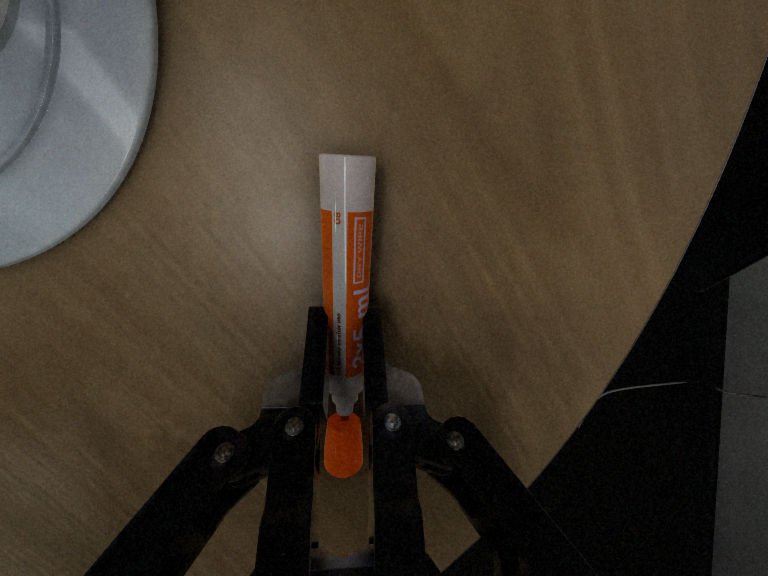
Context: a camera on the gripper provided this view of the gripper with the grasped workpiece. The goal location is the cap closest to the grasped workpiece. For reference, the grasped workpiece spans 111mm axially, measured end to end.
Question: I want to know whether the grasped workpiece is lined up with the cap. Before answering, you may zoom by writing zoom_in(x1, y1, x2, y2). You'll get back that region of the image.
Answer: zoom_in(300, 350, 410, 460)
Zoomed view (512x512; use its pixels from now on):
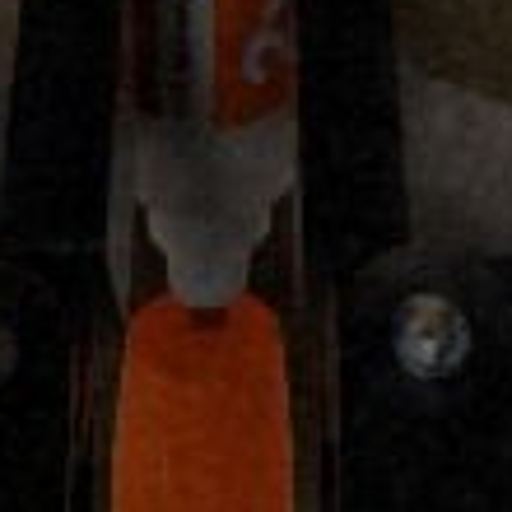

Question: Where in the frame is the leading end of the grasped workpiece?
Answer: (207, 322)

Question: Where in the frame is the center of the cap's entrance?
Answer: (204, 332)

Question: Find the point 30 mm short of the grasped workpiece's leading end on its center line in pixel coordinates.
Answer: (210, 60)

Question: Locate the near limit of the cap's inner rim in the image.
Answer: (203, 378)

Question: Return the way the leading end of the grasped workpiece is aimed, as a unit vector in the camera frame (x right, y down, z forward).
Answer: [-0.05, 0.93, 0.37]

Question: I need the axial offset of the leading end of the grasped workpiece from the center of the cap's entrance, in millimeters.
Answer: 2.8 mm

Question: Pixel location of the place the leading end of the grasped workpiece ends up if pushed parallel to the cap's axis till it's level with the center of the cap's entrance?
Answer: (207, 346)

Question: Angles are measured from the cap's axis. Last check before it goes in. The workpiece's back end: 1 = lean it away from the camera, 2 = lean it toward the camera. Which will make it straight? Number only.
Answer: 1

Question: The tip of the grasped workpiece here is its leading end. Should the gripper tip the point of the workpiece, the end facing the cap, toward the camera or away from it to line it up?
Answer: Toward the camera

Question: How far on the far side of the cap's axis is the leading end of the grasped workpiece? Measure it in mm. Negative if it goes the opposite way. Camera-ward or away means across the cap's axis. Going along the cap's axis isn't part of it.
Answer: -2.1
